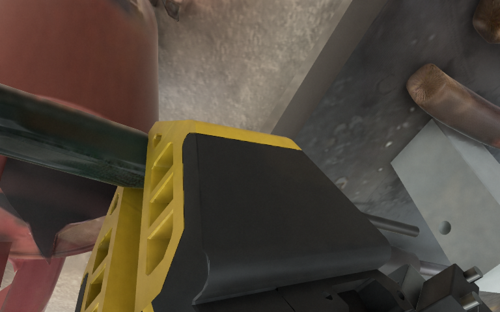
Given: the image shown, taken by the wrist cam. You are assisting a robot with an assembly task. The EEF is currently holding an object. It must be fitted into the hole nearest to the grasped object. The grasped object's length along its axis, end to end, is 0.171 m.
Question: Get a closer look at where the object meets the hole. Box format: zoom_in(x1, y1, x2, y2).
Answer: zoom_in(350, 190, 460, 300)
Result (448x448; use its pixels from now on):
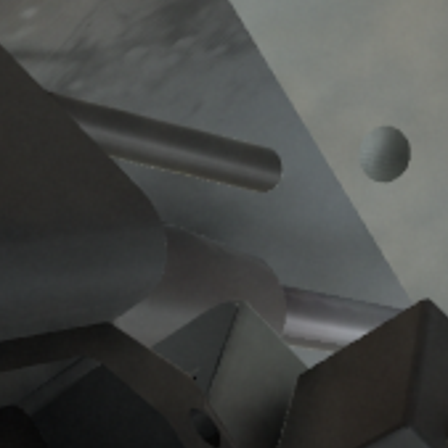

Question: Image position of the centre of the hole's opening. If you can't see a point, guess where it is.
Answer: x=384, y=154

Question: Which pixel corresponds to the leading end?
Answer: x=266, y=170

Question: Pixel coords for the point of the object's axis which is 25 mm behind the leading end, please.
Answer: x=97, y=123

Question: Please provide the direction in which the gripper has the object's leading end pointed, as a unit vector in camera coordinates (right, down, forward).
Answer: [0.84, 0.27, 0.46]

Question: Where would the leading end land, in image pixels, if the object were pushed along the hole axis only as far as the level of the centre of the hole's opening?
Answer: x=341, y=185

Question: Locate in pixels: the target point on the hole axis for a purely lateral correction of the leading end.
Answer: x=309, y=138

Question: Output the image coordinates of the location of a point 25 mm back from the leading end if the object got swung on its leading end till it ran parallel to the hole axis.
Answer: x=89, y=136

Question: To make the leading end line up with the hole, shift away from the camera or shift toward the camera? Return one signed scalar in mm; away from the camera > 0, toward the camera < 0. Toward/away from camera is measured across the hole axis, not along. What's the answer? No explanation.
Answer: -4.7

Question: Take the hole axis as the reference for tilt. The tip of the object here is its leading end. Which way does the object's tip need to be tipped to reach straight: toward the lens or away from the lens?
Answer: Toward the lens, by 2°.

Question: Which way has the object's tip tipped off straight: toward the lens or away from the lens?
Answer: Away from the lens, by 2°.

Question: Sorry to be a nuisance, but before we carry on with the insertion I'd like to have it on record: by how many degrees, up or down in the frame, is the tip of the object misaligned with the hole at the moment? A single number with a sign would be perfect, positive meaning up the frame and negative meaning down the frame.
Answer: -3°

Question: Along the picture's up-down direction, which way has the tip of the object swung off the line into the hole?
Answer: Downward
